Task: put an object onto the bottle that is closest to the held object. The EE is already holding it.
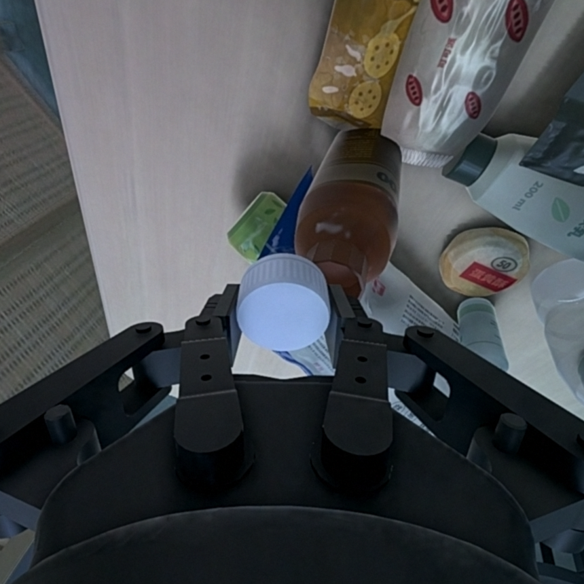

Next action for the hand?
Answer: Tilt the object's tail end 14.1 degrees left and 8.6 degrees away from the camera, pivoting on its leading end. Shift the object 20.4 mm right and 4.7 mm away from the camera. Then guide it straight on.
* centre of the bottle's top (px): (330, 287)
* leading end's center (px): (283, 289)
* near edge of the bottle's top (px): (340, 261)
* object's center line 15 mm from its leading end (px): (283, 310)
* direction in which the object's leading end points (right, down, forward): [0.02, -0.64, 0.77]
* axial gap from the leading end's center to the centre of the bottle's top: 16.9 mm
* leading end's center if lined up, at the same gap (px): (323, 310)
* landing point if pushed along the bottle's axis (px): (292, 266)
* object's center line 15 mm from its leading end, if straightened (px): (273, 312)
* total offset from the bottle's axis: 21.0 mm
